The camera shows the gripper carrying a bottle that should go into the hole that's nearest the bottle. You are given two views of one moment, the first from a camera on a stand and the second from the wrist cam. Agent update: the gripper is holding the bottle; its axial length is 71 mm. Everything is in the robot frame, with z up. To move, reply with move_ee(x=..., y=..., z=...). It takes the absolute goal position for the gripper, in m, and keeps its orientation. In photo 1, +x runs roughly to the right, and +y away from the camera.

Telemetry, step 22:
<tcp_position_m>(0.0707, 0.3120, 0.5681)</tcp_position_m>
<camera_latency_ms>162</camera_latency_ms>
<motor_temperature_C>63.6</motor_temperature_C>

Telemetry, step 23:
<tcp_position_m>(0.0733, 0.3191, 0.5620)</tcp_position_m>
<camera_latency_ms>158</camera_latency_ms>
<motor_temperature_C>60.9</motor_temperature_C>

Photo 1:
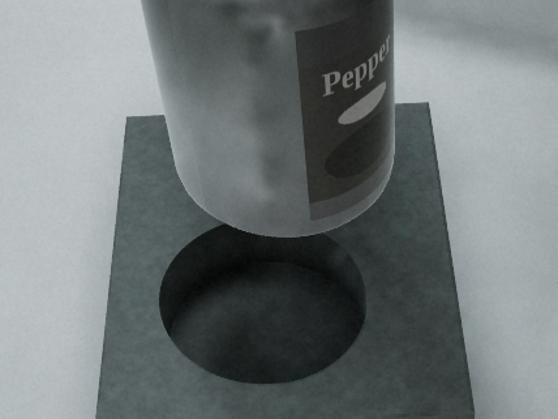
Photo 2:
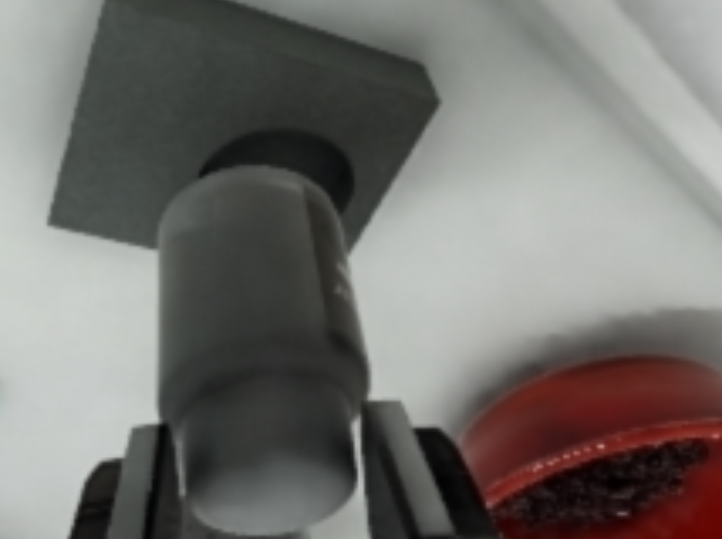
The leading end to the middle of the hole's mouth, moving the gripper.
move_ee(x=0.0670, y=0.3072, z=0.5342)

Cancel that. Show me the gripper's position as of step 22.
(0.0707, 0.3120, 0.5681)

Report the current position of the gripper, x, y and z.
(0.0733, 0.3191, 0.5620)
